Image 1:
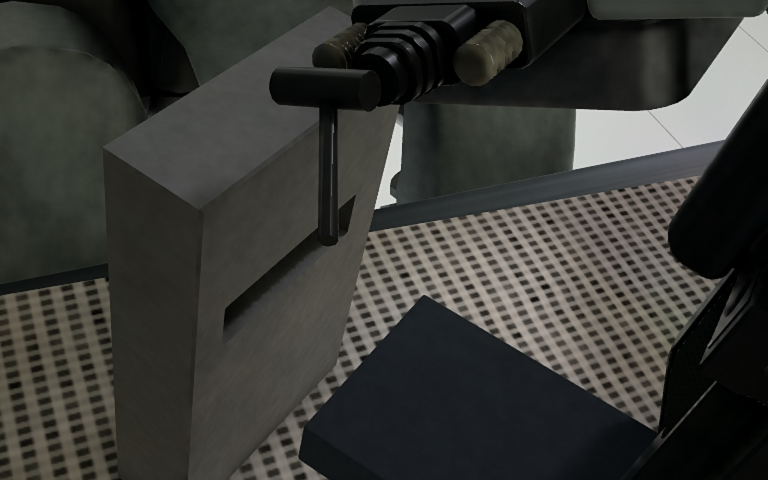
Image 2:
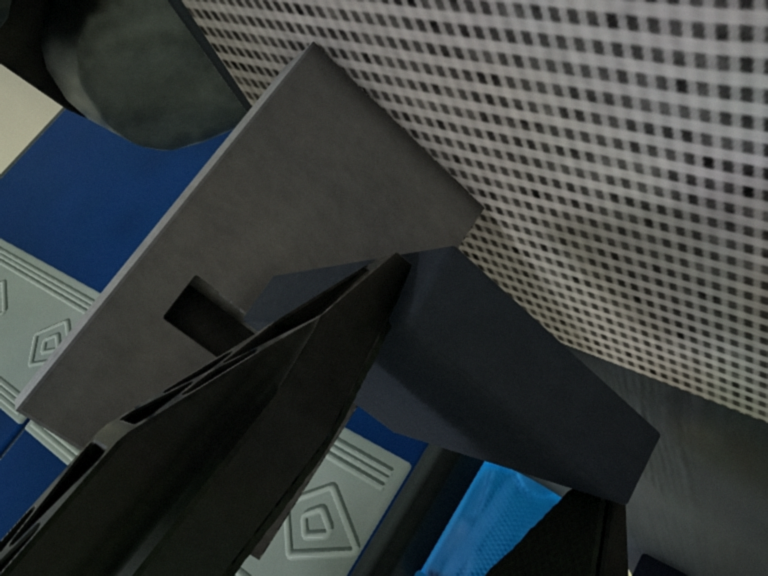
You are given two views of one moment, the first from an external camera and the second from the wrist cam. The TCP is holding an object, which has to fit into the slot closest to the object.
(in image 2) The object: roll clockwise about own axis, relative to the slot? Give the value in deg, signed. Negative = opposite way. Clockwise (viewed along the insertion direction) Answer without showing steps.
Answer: -1

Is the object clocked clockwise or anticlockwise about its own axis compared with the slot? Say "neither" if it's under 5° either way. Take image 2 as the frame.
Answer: neither

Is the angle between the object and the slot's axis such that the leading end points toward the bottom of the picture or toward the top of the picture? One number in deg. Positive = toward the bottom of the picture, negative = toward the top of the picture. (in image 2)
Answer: 0

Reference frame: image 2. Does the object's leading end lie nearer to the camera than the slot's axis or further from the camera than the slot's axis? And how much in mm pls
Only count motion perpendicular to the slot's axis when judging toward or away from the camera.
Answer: further, 10.4 mm

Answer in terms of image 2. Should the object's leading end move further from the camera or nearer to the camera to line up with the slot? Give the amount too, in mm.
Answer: nearer, 10.4 mm

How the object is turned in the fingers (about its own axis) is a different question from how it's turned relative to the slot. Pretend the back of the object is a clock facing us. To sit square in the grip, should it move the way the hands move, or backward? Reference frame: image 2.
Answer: It should move the way the hands move, 6°.

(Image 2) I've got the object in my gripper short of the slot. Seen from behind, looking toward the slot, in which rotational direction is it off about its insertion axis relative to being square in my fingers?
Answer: Counter-clockwise

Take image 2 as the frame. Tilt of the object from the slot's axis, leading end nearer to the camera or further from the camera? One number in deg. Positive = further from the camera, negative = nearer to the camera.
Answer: 0
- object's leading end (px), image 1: [363, 371]
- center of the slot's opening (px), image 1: [292, 266]
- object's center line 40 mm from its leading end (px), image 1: [523, 477]
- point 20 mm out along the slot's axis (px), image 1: [364, 313]
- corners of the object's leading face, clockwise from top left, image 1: [423, 292], [413, 325], [296, 458], [302, 426]
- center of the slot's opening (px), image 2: [254, 351]
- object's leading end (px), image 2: [336, 356]
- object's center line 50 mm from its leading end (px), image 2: [456, 375]
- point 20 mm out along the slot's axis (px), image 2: [281, 356]
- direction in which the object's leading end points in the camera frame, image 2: [-0.45, 0.02, 0.89]
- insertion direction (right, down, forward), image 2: [-0.46, 0.03, 0.89]
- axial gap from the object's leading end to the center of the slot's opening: 26.9 mm
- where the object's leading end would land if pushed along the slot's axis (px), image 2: [294, 351]
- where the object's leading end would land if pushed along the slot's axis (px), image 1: [265, 305]

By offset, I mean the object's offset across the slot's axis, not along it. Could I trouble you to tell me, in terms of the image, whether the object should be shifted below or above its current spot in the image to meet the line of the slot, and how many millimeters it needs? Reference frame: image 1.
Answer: Above, 10.5 mm
